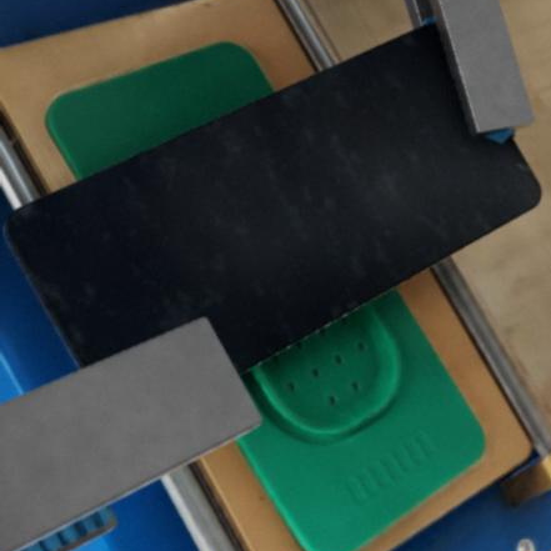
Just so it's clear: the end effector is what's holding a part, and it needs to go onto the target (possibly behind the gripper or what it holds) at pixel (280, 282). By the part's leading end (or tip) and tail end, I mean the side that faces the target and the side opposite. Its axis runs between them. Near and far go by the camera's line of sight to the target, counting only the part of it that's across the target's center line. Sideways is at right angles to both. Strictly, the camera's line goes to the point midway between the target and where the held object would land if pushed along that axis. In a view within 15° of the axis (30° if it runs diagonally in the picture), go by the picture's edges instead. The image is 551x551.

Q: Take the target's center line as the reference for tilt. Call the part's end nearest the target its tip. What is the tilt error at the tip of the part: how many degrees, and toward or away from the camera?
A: 15° away from the camera

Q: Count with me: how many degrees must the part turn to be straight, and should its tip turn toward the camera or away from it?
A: 15 degrees, toward the camera.
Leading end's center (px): x=294, y=211
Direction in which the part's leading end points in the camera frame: [-0.48, 0.32, 0.82]
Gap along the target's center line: 23.6 mm
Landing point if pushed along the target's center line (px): x=260, y=241
